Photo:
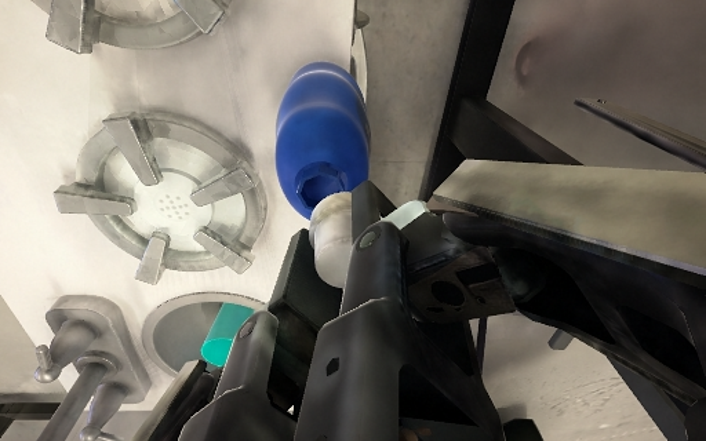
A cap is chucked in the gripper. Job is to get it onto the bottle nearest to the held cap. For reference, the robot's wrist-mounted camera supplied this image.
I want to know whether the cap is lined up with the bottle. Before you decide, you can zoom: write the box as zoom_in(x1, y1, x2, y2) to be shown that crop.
zoom_in(240, 150, 440, 350)
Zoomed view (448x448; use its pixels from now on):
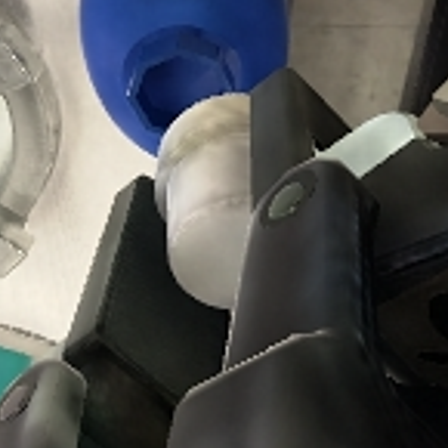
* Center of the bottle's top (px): (181, 96)
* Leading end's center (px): (237, 162)
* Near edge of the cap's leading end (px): (240, 92)
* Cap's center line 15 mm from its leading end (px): (240, 221)
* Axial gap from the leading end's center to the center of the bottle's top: 24.8 mm
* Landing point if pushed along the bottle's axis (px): (234, 86)
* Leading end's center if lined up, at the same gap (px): (175, 174)
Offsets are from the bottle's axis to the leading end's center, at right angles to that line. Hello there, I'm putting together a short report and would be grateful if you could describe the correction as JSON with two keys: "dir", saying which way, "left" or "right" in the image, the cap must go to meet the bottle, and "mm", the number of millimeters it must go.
{"dir": "left", "mm": 9.7}
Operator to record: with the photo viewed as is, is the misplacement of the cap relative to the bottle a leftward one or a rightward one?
Rightward
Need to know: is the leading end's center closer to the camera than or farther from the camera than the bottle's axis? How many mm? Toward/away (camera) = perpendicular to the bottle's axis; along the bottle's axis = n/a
2.3 mm closer
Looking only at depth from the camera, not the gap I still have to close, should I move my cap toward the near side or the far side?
Toward the far side.
